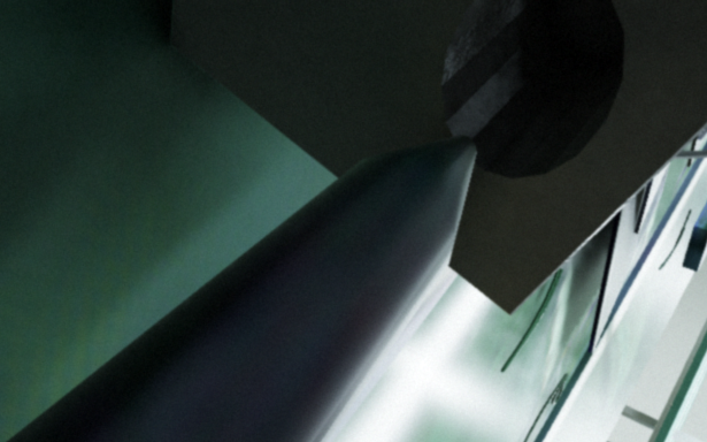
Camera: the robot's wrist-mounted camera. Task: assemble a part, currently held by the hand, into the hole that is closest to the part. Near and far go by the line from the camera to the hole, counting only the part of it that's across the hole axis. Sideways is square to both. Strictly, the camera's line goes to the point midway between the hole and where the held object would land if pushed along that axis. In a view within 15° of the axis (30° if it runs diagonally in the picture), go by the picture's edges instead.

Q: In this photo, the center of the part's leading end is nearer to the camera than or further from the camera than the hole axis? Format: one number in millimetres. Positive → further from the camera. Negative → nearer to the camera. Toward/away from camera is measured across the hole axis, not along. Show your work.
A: Leading end at [461, 153], hole at [523, 83]
Gap along the axis ≈ 5.3 mm
Pushed straight in, it lands at [477, 135]
Its miss has a component of 69.1 px further from the camera
Scale that way ≈ 4.94 px/mm
Offset = 69.1 / 4.94 = 14.0 mm
So: 14.0
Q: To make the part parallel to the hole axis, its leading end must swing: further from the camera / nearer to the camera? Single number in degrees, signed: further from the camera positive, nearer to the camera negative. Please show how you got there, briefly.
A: Leading end at [461, 153]
50 mm back along its center line: [253, 380]
If it were straight, that would be at [251, 375]
The difference has a component of 2.4 px further from the camera
At about 2.86 px/mm, that's 2.4 / 2.86 = 0.8 mm
Its back end leans asin(0.8 / 50) = 1° that way, so its leading end points nearer to the camera
So: 1
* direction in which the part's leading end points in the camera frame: [0.59, -0.61, 0.53]
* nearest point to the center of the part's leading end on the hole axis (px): [506, 101]
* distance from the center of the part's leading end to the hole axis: 14.0 mm
